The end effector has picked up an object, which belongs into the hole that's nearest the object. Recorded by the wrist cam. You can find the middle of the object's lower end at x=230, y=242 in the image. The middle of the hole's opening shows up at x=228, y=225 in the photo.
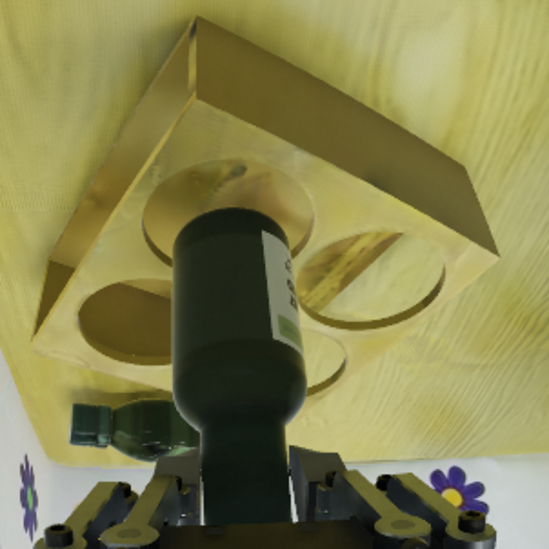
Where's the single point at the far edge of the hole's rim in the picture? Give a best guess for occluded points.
x=231, y=281

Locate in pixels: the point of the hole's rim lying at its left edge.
x=141, y=230

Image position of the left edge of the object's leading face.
x=177, y=245

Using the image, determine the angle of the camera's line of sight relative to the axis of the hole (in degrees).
45

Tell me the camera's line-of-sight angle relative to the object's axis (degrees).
48

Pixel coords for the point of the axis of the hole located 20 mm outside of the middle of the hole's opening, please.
x=230, y=262

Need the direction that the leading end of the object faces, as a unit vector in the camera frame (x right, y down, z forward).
[-0.04, -0.85, 0.53]

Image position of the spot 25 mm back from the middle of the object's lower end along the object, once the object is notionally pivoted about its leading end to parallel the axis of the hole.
x=232, y=289

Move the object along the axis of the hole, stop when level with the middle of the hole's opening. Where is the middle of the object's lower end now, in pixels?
x=230, y=237

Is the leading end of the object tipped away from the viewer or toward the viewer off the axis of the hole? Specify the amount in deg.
1° toward

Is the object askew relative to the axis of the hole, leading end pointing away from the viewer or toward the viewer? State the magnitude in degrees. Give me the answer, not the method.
1° toward

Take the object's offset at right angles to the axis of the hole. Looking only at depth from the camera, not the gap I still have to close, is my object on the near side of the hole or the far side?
It's on the far side.

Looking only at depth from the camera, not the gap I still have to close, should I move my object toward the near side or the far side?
Toward the near side.

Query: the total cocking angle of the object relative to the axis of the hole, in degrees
1
